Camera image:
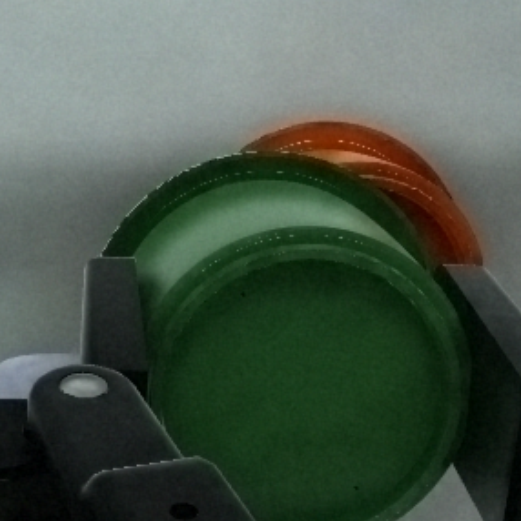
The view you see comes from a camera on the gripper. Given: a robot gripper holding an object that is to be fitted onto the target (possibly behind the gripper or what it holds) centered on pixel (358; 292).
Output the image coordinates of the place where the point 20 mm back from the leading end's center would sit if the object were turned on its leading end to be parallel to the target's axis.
(279, 355)
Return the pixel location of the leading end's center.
(260, 325)
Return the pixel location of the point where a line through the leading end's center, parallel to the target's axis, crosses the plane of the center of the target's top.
(257, 321)
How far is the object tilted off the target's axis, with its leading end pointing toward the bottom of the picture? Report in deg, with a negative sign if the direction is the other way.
-2.7
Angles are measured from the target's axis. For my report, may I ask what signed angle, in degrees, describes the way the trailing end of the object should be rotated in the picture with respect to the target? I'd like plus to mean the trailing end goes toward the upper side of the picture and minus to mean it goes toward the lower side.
+2.7°
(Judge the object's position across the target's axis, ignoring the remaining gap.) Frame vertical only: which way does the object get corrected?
Toward the top
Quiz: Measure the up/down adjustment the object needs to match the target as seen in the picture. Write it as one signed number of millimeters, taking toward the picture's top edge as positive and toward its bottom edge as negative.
+5 mm
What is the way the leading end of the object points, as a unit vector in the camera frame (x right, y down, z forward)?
[0.02, -0.21, 0.98]
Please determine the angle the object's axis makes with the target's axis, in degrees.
3.1°
